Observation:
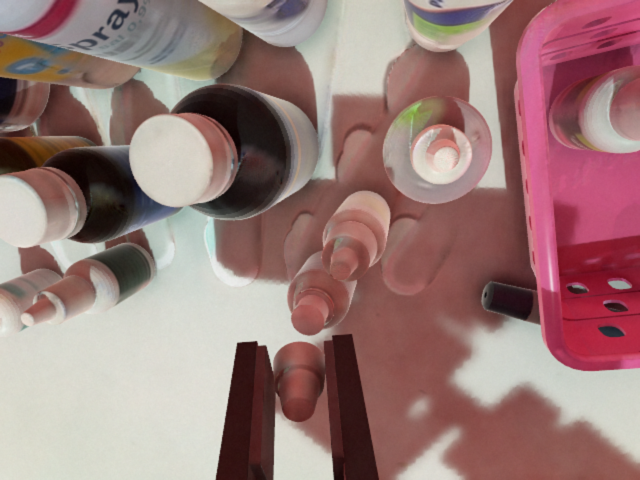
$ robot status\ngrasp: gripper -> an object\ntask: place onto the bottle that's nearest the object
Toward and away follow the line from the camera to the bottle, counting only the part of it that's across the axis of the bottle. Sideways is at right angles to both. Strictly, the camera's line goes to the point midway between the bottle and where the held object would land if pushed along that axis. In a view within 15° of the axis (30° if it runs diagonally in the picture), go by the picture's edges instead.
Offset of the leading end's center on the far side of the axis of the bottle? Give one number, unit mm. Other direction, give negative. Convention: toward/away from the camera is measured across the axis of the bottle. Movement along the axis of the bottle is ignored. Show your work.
Leading end at (299, 363), bottle at (307, 320)
Gap along the axis ≈ 21.0 mm
Pushed straight on, it lands at (312, 335)
Its miss has a component of 11.6 px further from the camera
Scale that way ≈ 2.08 px/mm
Offset = 11.6 / 2.08 = 5.6 mm
Final answer: 5.6
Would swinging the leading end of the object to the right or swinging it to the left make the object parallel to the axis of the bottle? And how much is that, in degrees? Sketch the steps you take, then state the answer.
Leading end at (299, 363)
20 mm back along its center line: (298, 401)
If it were straight, that would be at (284, 398)
The difference has a component of 14.1 px to the right
At about 3.11 px/mm, that's 14.1 / 3.11 = 4.5 mm
Its tail end leans asin(4.5 / 20) = 13° that way, so its leading end points to the left
Final answer: right, 13°
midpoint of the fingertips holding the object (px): (298, 362)
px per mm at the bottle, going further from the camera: 2.1
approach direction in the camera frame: [0.20, -0.27, 0.94]
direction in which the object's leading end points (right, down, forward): [-0.03, -0.31, 0.95]
